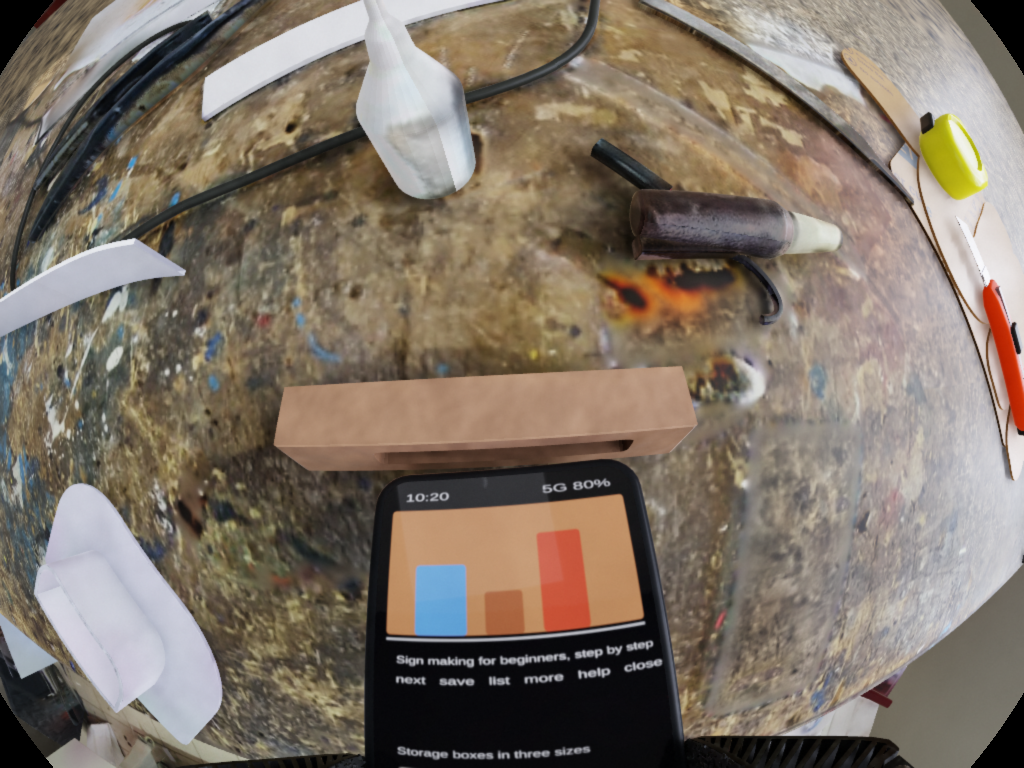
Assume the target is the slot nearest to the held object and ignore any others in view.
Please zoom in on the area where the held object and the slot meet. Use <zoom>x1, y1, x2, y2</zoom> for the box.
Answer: <zoom>230, 278, 720, 768</zoom>
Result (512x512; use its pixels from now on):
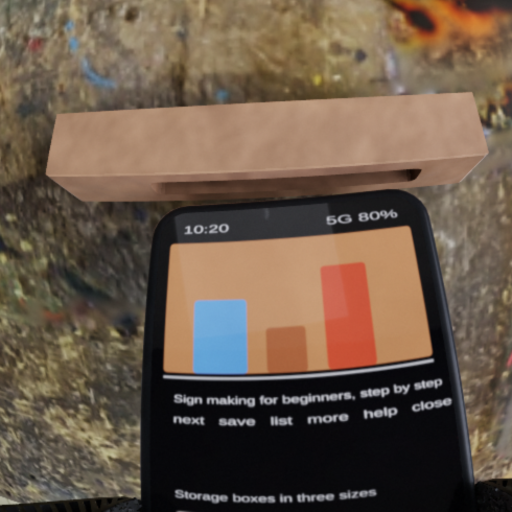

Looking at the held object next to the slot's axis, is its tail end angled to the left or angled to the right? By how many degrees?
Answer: 0 degrees

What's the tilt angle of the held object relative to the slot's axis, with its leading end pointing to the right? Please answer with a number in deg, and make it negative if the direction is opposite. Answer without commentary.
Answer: 0

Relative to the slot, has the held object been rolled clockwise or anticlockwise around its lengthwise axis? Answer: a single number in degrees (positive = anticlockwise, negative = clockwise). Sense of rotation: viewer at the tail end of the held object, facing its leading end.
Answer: 4

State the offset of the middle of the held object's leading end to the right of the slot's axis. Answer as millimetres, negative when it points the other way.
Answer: 0.3

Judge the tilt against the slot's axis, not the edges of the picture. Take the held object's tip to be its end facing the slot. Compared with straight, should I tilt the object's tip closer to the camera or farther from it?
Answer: Closer to the camera.

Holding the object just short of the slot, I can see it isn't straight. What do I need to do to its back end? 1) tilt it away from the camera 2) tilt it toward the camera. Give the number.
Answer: 1

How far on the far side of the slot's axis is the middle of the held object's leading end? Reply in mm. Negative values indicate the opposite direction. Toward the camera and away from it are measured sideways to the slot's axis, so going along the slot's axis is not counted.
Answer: 1.6

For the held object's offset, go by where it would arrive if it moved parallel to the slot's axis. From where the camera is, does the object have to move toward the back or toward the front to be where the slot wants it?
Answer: front

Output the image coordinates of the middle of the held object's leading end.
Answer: (287, 203)

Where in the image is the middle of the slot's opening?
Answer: (285, 184)

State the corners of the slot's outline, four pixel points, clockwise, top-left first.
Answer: (147, 182), (423, 167), (414, 180), (158, 194)

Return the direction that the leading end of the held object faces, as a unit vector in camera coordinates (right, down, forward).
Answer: [-0.05, -0.77, 0.64]

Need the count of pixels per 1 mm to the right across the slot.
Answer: 3.3

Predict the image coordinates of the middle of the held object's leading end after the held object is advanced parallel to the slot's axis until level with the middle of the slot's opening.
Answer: (286, 185)
